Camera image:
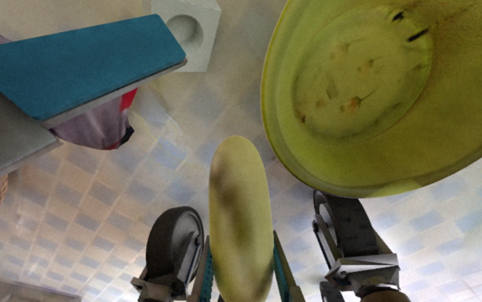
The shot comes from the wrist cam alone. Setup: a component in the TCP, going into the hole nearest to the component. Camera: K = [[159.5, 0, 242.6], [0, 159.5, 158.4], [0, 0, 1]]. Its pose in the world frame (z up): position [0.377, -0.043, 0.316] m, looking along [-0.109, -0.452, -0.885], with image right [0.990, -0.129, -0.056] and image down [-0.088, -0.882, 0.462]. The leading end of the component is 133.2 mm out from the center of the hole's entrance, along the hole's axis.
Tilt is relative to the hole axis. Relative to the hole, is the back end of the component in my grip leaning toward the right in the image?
No
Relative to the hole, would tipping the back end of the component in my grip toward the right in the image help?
Yes
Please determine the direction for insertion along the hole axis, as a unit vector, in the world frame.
[-0.39, 0.73, -0.56]
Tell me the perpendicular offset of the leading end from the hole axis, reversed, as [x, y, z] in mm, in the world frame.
[0.3, 0.5, 0.4]
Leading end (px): (235, 136)
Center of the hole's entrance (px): (184, 37)
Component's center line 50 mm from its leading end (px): (238, 189)
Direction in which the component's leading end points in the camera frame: [-0.08, -0.98, 0.20]
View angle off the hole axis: 38°
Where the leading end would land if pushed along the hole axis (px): (184, 38)
